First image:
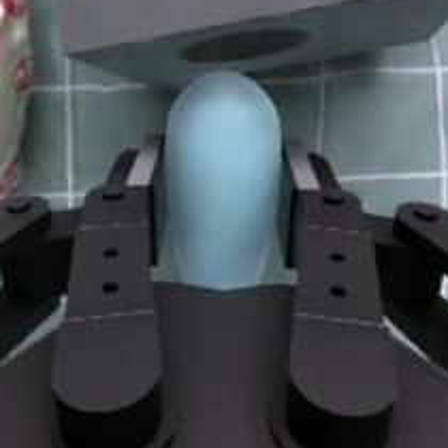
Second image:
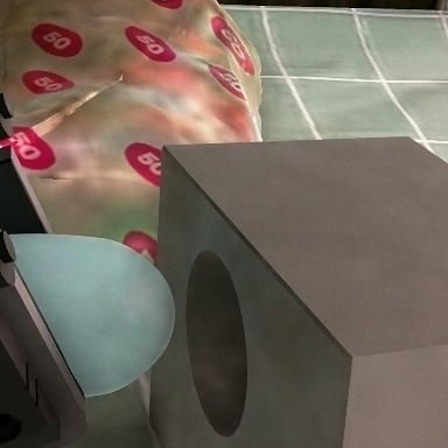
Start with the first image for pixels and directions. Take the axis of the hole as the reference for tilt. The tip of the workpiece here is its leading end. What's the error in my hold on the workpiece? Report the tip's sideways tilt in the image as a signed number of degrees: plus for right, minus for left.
8°
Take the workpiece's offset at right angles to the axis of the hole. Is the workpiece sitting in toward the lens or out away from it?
in
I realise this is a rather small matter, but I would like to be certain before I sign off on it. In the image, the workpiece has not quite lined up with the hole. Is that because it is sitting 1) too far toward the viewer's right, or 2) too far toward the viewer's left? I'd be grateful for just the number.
2
